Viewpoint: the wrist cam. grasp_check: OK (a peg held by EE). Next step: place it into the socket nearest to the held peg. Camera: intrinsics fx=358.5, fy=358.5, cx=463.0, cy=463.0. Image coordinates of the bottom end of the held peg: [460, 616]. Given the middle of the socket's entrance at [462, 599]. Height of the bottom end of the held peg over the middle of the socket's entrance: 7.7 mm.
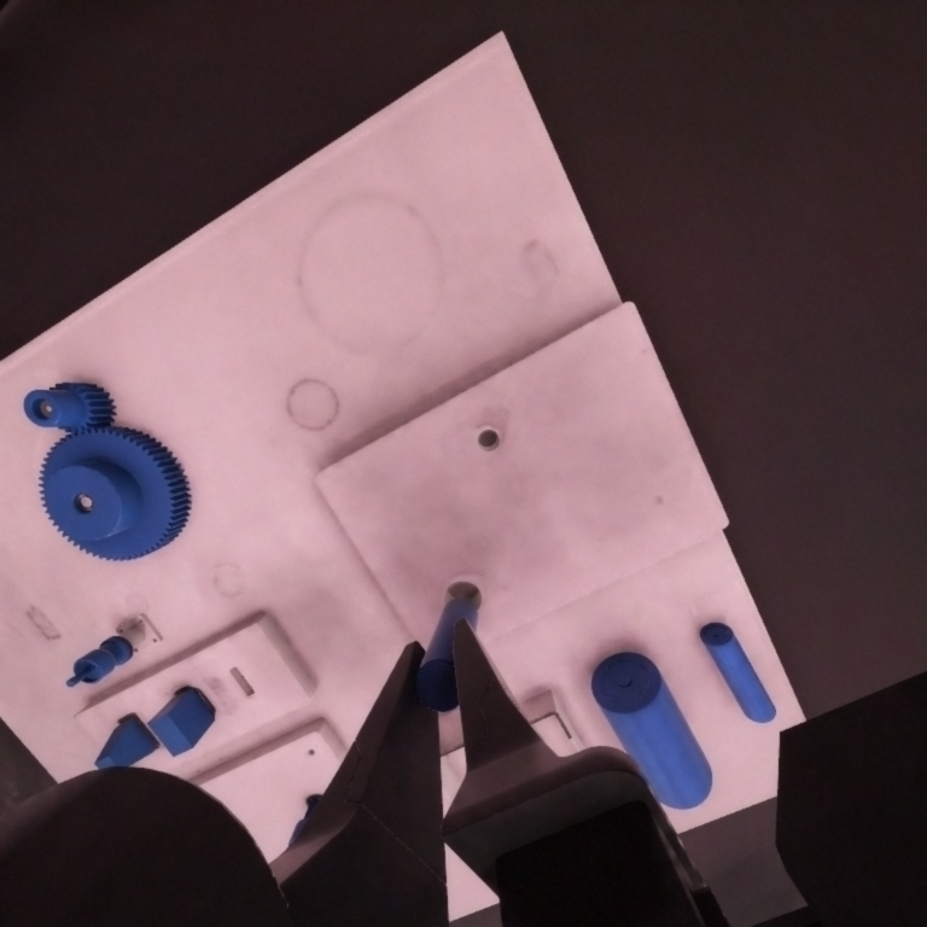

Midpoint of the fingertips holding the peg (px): [440, 642]
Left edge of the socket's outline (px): [443, 598]
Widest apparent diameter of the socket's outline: 38 px
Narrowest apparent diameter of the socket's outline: 34 px
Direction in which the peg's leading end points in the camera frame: [0.11, 0.00, 0.99]
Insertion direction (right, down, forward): [0.02, -0.18, 0.98]
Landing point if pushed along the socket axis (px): [460, 606]

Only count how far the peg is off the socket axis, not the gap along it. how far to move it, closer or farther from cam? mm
closer, 3.7 mm

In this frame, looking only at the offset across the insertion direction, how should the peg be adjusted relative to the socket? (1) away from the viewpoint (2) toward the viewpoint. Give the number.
2

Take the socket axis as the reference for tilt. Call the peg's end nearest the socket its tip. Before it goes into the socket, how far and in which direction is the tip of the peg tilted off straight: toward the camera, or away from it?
10.2° away from the camera

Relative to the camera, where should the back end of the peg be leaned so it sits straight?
Away from the camera

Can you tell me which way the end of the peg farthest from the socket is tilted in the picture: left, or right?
Left

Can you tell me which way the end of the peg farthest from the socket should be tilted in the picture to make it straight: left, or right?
Right
